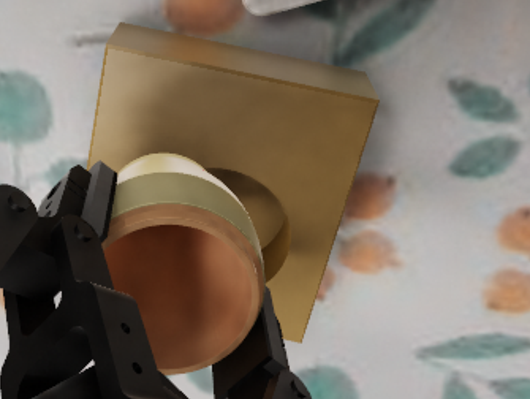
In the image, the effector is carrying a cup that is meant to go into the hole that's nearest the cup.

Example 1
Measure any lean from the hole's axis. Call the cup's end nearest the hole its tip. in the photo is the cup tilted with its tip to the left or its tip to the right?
left
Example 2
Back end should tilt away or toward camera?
away
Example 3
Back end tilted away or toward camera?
toward
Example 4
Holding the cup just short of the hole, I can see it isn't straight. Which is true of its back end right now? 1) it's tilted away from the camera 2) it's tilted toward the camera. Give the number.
2
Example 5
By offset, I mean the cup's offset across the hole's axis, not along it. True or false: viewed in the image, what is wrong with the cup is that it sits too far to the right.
False
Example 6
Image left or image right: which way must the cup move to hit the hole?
Image right
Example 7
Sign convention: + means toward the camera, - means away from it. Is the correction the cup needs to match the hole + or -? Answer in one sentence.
The correction is -.
